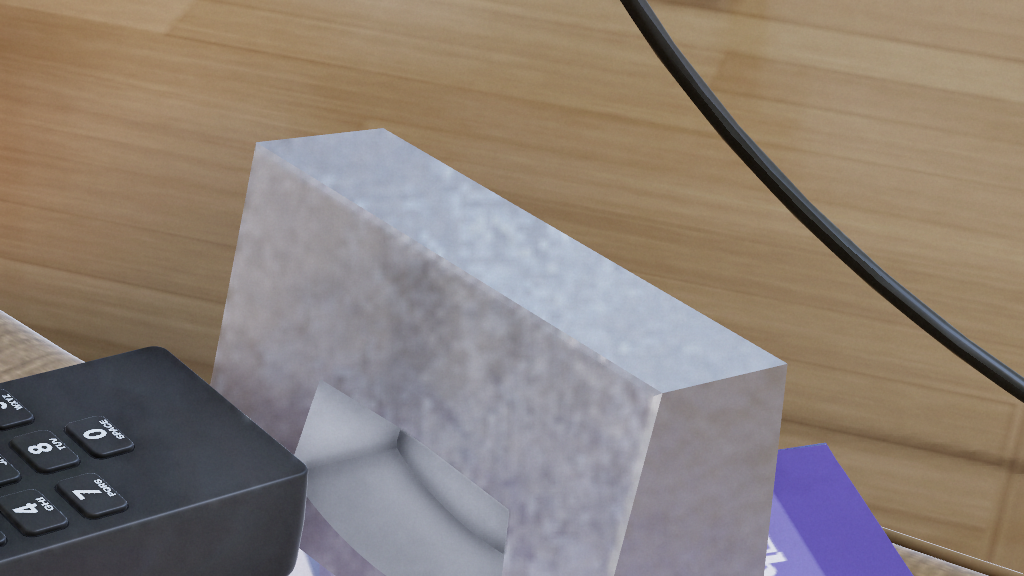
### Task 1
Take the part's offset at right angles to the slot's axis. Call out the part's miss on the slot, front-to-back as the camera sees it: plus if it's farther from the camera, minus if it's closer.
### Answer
+18.7 mm
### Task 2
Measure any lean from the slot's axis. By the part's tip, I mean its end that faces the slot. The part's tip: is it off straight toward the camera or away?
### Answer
Toward, by 7°.
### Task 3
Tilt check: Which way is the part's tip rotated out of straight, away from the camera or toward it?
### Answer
The tip is rotated 7° toward the camera.
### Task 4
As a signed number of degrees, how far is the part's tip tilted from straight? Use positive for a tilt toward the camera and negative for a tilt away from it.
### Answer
+7°
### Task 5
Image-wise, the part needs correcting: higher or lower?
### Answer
Lower
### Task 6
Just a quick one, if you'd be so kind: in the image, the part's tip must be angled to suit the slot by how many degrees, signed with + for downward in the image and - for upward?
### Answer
+2°
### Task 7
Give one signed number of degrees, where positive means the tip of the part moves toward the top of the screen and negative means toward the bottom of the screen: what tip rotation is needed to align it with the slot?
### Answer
-2
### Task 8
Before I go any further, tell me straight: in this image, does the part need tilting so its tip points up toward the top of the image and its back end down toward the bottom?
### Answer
No
